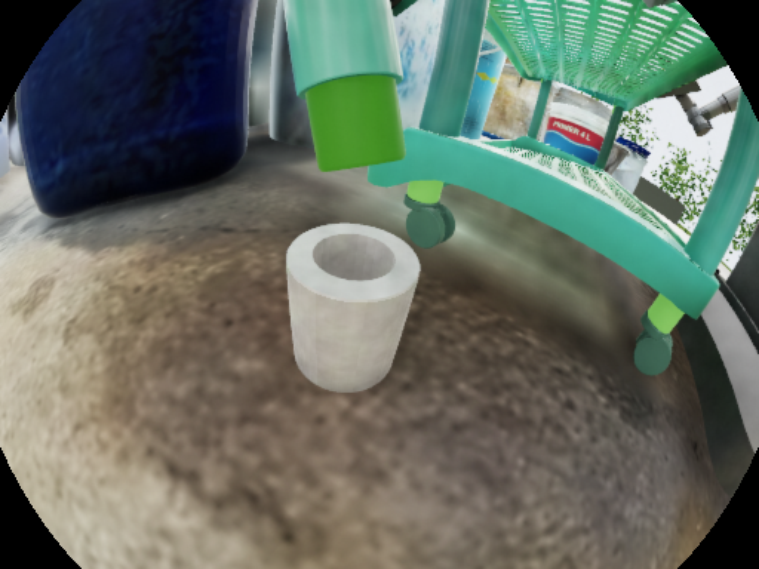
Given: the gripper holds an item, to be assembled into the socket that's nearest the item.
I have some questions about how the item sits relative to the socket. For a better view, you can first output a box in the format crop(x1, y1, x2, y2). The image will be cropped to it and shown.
crop(120, 0, 540, 420)
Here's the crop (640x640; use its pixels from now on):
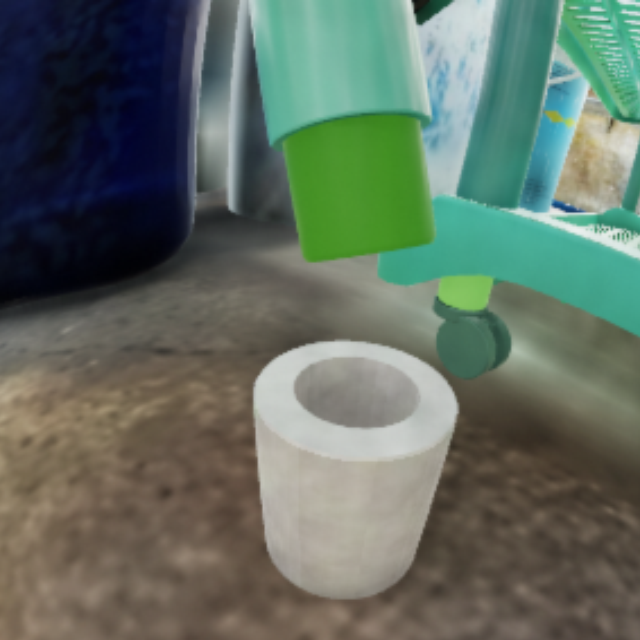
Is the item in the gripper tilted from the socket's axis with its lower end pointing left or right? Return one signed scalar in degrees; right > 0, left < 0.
16
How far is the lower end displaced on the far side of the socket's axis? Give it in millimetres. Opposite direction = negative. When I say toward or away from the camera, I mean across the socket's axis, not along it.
-5.5
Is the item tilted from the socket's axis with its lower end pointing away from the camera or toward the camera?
Toward
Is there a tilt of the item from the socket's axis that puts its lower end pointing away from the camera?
No
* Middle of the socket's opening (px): (357, 388)
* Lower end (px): (370, 250)
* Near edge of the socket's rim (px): (353, 428)
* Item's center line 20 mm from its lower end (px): (349, 121)
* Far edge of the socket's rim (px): (360, 357)
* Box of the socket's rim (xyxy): [293, 356, 420, 428]
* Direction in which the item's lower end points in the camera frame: [0.14, 0.87, 0.47]
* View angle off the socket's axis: 57°
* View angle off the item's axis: 87°
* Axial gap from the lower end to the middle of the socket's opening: 28.2 mm
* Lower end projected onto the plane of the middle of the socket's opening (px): (351, 404)
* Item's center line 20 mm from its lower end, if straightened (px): (390, 116)
